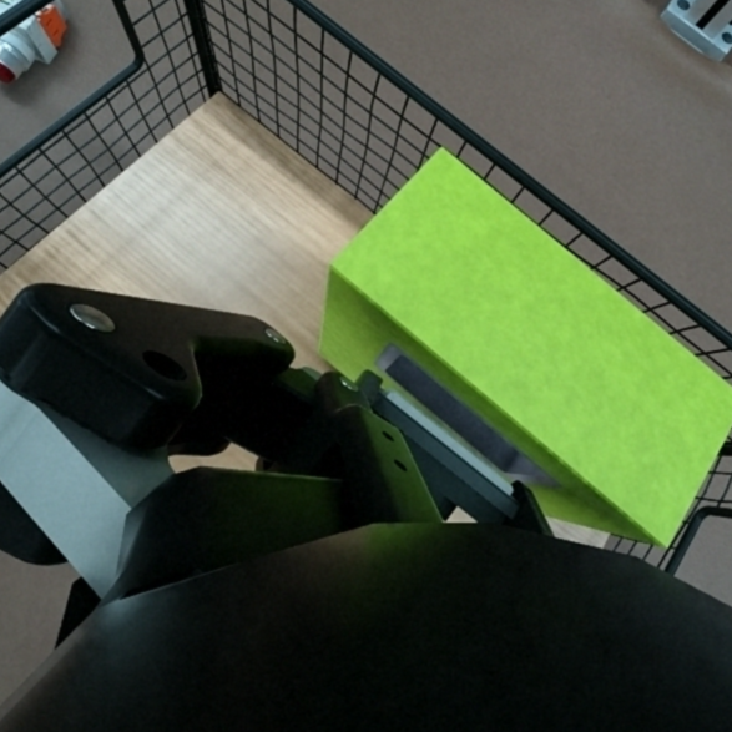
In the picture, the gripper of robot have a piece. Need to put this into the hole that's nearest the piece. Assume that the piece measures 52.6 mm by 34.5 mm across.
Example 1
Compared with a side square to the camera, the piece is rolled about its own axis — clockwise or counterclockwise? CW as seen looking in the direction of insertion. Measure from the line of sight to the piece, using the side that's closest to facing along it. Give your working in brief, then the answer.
Across its leading end, its midline runs from (390, 386) to (504, 478)
Square to the camera, that would run from (390, 386) to (507, 480)
So it's rolled about 12° clockwise
=> Clockwise
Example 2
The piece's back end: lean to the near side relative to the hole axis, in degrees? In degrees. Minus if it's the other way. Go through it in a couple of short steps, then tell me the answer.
If it were straight, the piece would be seen about 79° from end-on
It's seen about 91° from end-on
Its back end leans 91 - 79 = 12° to the far side, so its leading end points to the near side
=> -12
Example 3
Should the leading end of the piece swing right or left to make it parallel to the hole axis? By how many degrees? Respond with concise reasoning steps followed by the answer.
Leading end at (447, 432)
10 mm back along its center line: (426, 459)
If it were straight, that would be at (427, 459)
The difference has a component of 0.4 px left
At about 3.44 px/mm, that's 0.4 / 3.44 = 0.1 mm
Its back end leans asin(0.1 / 10) = 1° that way, so its leading end points right
=> Left, 1°
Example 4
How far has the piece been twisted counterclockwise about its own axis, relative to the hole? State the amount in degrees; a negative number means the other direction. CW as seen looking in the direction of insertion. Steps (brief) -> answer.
Across its leading end, its midline runs from (390, 386) to (504, 478)
Matched to the hole, that would run from (390, 386) to (505, 478)
So it's rolled about 1° clockwise
=> -1
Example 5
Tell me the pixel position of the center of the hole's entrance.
(457, 418)
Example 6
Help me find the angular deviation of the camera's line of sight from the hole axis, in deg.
78°
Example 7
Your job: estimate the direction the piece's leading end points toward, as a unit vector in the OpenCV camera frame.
[0.62, -0.77, 0.12]
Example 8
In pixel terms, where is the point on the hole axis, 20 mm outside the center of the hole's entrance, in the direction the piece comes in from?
(418, 471)
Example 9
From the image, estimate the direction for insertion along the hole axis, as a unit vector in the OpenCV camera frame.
[0.62, -0.72, 0.32]
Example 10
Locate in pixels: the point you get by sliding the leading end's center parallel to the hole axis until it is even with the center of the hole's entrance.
(459, 416)
